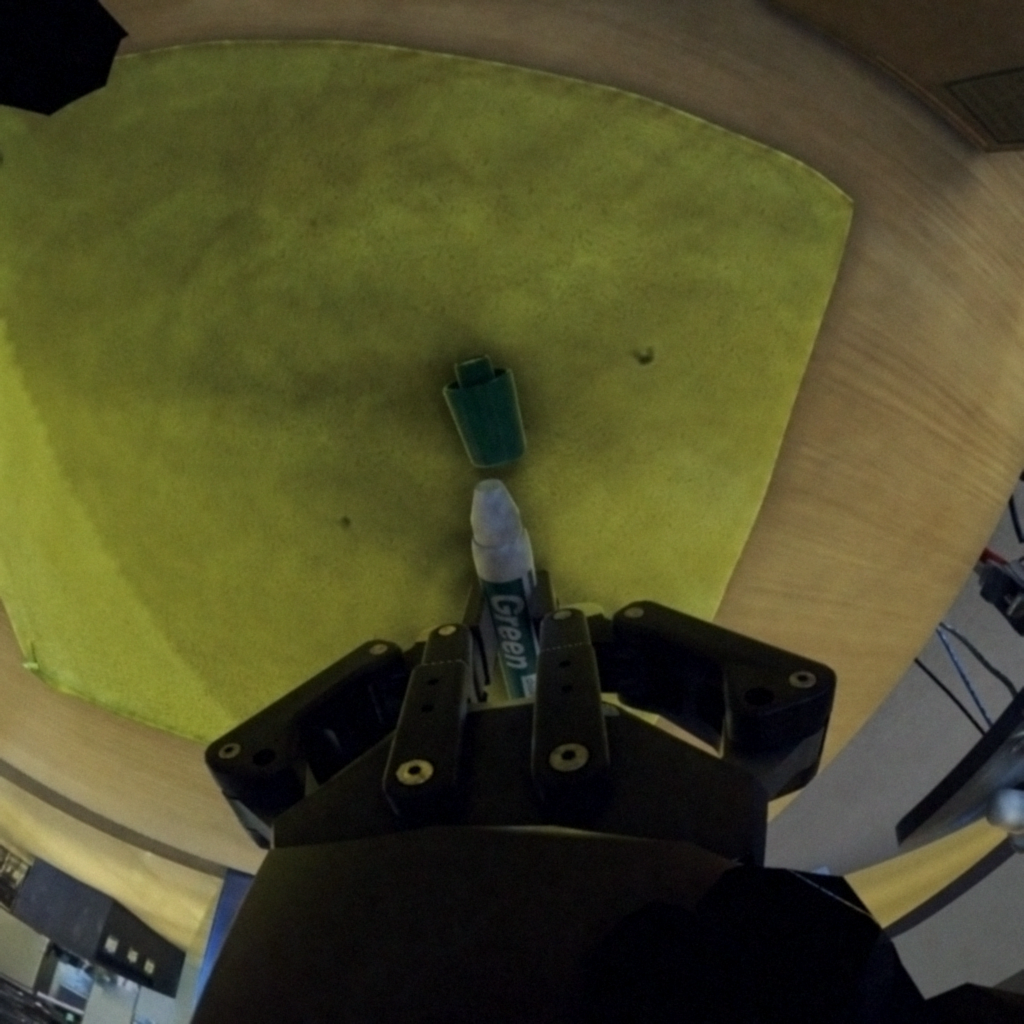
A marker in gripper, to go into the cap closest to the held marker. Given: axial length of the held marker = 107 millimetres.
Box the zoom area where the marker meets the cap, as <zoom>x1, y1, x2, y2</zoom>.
<zoom>390, 380, 600, 590</zoom>
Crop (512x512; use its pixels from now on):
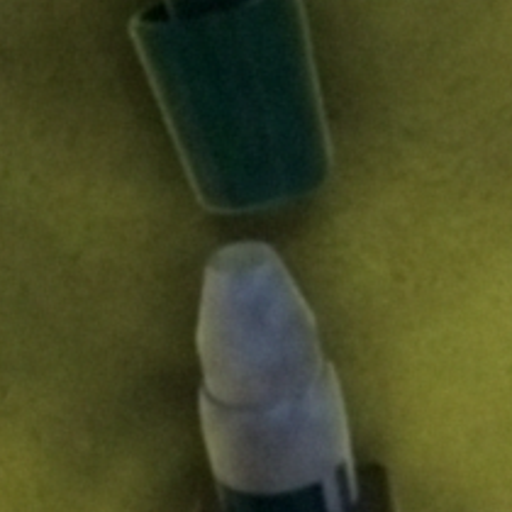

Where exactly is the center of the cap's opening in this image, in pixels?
(266, 183)

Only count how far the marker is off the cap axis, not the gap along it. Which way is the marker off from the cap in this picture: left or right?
left

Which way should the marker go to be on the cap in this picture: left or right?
right

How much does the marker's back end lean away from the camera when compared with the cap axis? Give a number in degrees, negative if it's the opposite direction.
+2

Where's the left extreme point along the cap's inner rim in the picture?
(205, 201)

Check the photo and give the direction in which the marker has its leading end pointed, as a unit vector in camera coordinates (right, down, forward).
[-0.16, -0.86, -0.48]

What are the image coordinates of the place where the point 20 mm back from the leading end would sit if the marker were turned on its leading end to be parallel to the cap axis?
(285, 398)

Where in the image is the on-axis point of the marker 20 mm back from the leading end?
(269, 399)

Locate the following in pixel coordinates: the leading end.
(240, 256)

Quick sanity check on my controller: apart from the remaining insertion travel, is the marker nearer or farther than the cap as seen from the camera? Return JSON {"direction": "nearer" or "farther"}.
{"direction": "nearer"}

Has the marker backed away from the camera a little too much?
No

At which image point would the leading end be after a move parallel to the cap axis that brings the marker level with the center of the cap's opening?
(223, 201)

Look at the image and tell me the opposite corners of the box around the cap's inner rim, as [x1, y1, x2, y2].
[205, 156, 328, 211]

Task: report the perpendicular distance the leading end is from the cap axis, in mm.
5.5 mm
